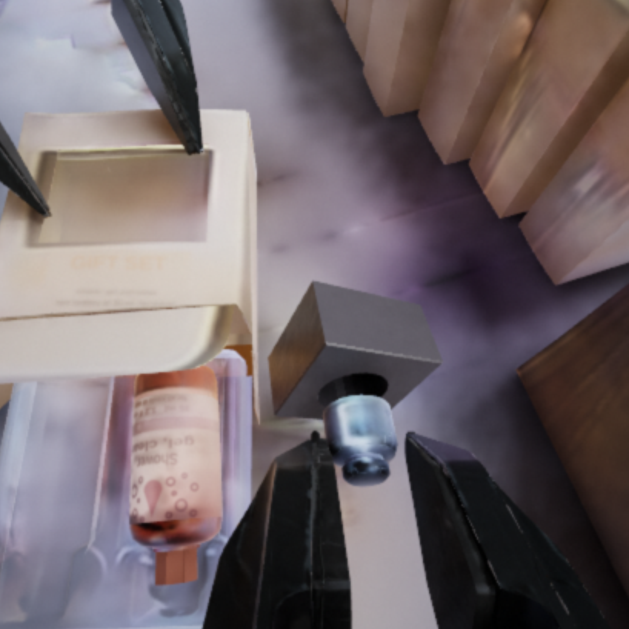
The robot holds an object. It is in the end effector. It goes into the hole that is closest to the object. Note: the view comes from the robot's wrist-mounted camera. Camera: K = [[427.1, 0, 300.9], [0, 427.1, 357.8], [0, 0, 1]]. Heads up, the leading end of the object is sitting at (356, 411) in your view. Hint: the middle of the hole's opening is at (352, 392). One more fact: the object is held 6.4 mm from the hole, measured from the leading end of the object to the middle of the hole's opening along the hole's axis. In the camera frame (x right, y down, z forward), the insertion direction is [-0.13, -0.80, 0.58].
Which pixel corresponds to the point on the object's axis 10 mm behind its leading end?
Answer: (361, 447)

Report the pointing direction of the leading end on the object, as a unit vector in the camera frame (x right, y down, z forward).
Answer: [-0.06, -0.79, 0.61]

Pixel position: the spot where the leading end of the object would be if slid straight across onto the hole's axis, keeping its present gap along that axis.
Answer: (357, 413)

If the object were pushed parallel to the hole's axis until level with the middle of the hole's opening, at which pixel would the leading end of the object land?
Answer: (351, 391)

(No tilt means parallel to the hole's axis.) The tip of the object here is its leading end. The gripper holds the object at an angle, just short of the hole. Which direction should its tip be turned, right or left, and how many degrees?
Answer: Left, 4 degrees

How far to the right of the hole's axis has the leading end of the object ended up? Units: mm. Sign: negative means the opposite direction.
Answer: -0.3

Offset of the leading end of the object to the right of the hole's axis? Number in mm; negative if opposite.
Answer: -0.3
